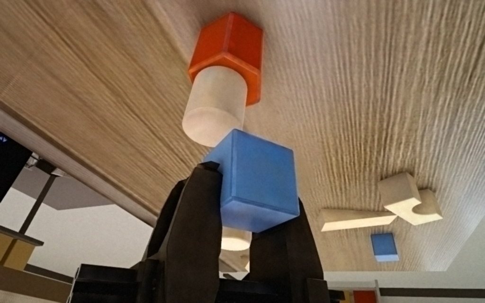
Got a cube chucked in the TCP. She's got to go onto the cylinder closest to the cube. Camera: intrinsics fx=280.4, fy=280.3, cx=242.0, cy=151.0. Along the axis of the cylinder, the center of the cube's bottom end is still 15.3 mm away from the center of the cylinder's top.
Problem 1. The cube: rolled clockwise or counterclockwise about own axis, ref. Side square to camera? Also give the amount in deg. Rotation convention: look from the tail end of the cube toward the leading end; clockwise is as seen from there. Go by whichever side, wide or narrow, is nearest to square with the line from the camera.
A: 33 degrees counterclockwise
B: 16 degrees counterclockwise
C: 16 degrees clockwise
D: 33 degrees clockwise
D

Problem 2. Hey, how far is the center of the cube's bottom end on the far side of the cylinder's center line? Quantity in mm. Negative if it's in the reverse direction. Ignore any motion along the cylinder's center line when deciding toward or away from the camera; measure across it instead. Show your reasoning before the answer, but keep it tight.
Leading end at (247, 154), cylinder at (212, 129)
Gap along the axis ≈ 15.3 mm
Pushed straight on, it lands at (249, 127)
Its miss has a component of 7.6 px to the near side
Scale that way ≈ 1.38 px/mm
Offset = 7.6 / 1.38 = 5.5 mm
Answer: -5.5

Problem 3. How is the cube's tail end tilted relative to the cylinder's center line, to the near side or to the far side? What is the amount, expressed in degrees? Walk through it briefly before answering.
If it were straight, the cube would be seen about 54° from end-on
It's seen about 58° from end-on
Its tail end leans 58 - 54 = 4° to the far side, so its leading end points to the near side
Answer: far side, 4 degrees

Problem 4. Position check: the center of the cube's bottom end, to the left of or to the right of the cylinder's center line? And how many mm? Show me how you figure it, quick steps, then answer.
Leading end at (247, 154), cylinder at (212, 129)
Gap along the axis ≈ 15.3 mm
Pushed straight on, it lands at (249, 127)
Its miss has a component of 36.7 px right
Scale that way ≈ 2.13 px/mm
Offset = 36.7 / 2.13 = 17.2 mm
Answer: right, 17.2 mm

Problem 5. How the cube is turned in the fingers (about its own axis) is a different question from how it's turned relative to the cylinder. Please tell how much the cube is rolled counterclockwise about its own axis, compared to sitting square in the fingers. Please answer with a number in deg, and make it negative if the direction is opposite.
+1
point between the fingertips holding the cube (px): (238, 185)
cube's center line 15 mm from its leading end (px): (247, 185)
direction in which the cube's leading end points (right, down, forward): [0.01, -0.85, 0.53]
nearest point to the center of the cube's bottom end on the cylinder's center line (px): (207, 155)
